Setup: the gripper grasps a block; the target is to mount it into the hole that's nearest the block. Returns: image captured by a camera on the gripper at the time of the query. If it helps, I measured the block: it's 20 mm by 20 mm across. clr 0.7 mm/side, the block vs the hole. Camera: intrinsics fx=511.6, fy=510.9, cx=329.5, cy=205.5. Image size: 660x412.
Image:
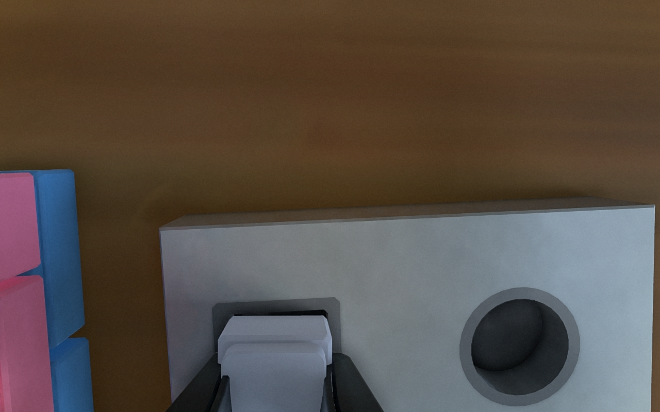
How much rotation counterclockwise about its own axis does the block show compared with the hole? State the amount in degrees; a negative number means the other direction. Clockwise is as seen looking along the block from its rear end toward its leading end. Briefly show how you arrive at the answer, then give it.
Across its leading end, its midline runs from (229, 364) to (326, 363)
Matched to the hole, that would run from (229, 367) to (326, 360)
So it's rolled about 3° clockwise
Answer: -3

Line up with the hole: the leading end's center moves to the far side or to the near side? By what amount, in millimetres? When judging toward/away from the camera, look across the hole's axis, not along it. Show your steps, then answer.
Leading end at (278, 363), hole at (279, 361)
Gap along the axis ≈ 1.8 mm
Pushed straight in, it lands at (278, 360)
Its miss has a component of 1.3 px to the near side
Scale that way ≈ 4.62 px/mm
Offset = 1.3 / 4.62 = 0.3 mm
Answer: Far side, 0.3 mm

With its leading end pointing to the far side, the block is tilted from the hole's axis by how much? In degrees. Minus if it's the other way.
5

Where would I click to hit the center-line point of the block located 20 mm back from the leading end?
(273, 401)

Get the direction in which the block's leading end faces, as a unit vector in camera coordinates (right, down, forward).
[-0.07, -0.01, 1.00]

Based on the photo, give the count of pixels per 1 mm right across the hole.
4.8

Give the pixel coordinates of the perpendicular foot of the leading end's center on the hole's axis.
(278, 365)
